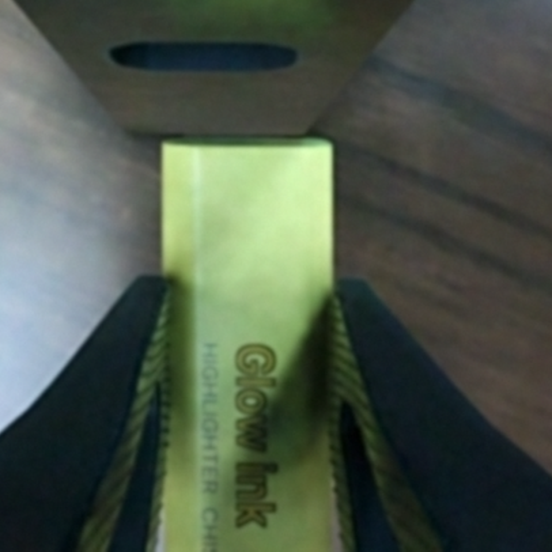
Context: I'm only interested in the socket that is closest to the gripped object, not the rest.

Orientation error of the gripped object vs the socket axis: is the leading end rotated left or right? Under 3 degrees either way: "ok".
ok
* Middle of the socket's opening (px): [203, 57]
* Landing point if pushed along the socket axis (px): [246, 68]
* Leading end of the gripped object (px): [246, 141]
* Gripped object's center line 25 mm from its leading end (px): [246, 319]
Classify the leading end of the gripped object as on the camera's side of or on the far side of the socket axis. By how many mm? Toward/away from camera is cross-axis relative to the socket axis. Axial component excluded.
6.1 mm to the far side
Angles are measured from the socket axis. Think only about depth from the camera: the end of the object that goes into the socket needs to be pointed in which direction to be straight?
Away from the camera
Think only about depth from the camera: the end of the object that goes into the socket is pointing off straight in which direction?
Toward the camera
